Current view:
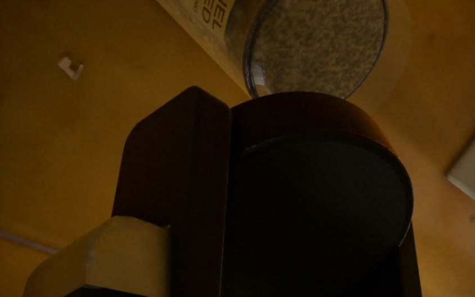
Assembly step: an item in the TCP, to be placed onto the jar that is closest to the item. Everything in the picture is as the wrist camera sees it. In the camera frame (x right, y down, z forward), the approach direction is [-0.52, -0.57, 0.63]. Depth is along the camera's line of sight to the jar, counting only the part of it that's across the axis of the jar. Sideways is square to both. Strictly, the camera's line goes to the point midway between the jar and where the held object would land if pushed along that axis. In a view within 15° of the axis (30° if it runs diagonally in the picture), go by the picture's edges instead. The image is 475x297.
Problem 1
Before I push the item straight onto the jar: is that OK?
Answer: Not yet. Swing the item's rear end 12 deg up in the image and 12 deg away from the camera, pivoting on its leading end. Shift the item 28.7 mm up in the image and 18.9 mm away from the camera. Then push it straight on.
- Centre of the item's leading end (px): x=280, y=192
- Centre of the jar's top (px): x=346, y=67
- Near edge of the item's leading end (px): x=202, y=125
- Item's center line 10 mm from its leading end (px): x=294, y=227
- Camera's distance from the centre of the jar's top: 14.7 cm
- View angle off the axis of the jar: 48 deg
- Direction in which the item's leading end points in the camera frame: [-0.26, -0.62, 0.74]
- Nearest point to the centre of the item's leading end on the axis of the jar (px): x=420, y=125
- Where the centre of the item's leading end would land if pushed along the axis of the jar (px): x=218, y=120
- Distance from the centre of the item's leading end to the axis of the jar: 34.4 mm
